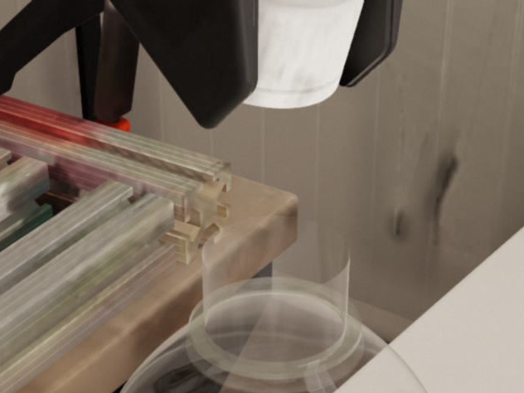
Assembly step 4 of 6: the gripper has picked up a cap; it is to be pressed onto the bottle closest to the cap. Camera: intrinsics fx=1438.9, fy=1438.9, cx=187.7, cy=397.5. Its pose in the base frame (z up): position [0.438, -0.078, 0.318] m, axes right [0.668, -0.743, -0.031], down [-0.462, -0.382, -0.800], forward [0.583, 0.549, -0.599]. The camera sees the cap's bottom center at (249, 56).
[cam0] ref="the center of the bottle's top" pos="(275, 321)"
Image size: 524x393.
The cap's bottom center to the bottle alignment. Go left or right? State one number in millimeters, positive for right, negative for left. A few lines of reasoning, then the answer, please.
Bottom at (249, 56), bottle at (275, 321)
Gap along the axis ≈ 47.3 mm
Pushed straight on, it lands at (251, 314)
Its miss has a component of 23.5 px left
Scale that way ≈ 5.84 px/mm
Offset = 23.5 / 5.84 = 4.0 mm
=> 4.0
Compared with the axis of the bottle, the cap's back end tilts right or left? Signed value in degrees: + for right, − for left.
14
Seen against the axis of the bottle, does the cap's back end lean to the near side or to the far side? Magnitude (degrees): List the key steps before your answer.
If it were straight, the cap would be seen about 67° from end-on
It's seen about 62° from end-on
Its back end leans 67 - 62 = 5° to the near side, so its bottom points to the far side
=> 5° to the near side
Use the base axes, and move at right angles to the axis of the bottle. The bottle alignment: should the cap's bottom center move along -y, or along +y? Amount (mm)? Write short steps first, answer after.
Move right ≈ 4.0 mm, along [0.64, -0.77, 0.00]
Move to the far side ≈ -2.1 mm, along [0.77, 0.64, 0.00]
y: 4.0 × -0.77 + -2.1 × 0.64 = -4.4 mm
=> 4.4 mm -y
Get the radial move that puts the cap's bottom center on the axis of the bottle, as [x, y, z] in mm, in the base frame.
[1.0, -4.4, 0.0]
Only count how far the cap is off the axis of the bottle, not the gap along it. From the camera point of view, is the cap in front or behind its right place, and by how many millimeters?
Behind, 2.1 mm
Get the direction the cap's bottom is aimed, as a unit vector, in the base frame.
[-0.09, 0.24, -0.97]
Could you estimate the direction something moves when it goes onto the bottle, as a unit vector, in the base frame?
[0.00, 0.00, -1.00]
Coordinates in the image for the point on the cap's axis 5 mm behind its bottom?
(257, 26)
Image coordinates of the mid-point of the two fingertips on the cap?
(309, 86)
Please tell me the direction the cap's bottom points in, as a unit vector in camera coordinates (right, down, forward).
[-0.21, 0.72, 0.66]
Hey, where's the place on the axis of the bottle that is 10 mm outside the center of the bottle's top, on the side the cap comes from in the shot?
(275, 271)
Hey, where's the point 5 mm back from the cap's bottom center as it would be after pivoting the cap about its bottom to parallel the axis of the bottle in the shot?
(249, 24)
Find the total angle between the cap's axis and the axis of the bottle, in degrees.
15
